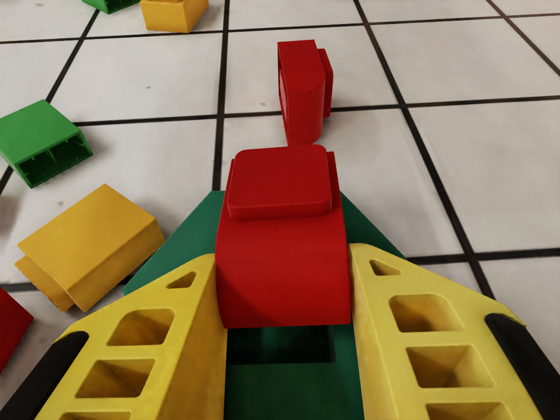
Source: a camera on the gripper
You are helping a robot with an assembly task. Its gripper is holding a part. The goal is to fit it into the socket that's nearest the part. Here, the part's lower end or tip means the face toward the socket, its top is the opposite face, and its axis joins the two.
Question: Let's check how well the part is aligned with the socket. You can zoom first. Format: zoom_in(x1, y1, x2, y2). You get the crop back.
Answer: zoom_in(90, 150, 360, 420)
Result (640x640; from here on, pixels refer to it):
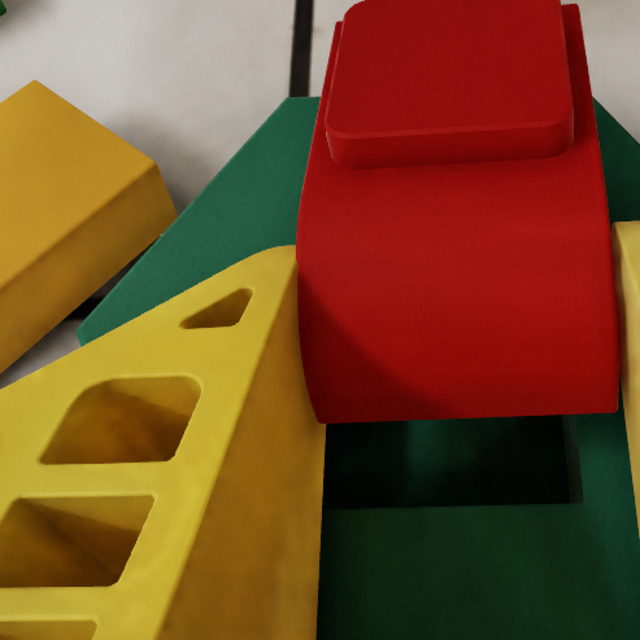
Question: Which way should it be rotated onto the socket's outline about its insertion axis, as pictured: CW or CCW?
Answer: CCW
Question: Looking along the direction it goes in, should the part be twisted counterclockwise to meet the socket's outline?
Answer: Yes.
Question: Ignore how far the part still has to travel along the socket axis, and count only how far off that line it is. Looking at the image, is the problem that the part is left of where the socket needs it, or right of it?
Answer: It's right of it.
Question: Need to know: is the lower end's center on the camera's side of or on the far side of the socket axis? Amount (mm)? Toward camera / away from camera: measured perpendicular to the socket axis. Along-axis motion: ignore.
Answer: far side, 3 mm
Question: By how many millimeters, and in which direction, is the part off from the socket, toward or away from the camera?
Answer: 3 mm away from the camera
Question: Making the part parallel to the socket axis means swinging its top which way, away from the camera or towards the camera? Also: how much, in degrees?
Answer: towards, 8 degrees
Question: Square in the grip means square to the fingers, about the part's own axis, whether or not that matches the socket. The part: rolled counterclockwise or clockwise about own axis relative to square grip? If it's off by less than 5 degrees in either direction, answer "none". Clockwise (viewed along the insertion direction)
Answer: none
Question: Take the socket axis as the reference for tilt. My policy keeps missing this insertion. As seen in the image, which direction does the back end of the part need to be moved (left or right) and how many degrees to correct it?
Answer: Right, 4 degrees
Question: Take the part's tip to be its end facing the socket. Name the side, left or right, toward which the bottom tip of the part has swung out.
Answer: right
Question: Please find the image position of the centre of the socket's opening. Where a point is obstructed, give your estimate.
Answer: (438,318)
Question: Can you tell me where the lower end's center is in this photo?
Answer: (467,249)
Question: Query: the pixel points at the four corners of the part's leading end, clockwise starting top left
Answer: (359,132), (580,117), (618,412), (316,424)
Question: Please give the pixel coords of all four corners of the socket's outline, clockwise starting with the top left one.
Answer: (325,176), (548,170), (584,503), (295,510)
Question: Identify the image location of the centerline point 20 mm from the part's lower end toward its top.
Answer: (451,126)
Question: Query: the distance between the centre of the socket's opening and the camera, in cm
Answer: 12.6 cm
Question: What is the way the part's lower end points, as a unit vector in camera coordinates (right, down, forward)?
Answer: [0.10, 0.75, 0.65]
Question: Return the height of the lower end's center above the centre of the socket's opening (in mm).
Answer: 11 mm
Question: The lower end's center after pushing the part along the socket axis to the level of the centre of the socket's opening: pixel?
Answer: (468,297)
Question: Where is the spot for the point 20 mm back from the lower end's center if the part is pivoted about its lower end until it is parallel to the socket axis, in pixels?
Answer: (465,144)
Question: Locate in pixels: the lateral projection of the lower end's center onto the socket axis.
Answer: (435,271)
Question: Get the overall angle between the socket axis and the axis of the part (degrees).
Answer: 9 degrees
